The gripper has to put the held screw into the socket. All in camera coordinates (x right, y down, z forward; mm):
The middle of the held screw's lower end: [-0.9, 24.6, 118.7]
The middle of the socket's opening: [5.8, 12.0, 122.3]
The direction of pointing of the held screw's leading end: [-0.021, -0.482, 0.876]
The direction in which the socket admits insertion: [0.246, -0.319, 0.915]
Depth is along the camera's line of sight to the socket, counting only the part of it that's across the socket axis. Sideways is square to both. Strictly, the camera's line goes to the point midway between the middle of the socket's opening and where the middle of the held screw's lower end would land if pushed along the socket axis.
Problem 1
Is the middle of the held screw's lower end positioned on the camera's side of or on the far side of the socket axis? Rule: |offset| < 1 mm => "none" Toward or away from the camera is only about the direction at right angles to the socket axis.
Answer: far side
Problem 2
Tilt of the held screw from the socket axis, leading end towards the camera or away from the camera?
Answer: towards
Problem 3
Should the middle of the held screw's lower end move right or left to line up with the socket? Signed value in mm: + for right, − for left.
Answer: 0.1
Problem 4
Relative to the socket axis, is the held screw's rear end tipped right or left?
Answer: right
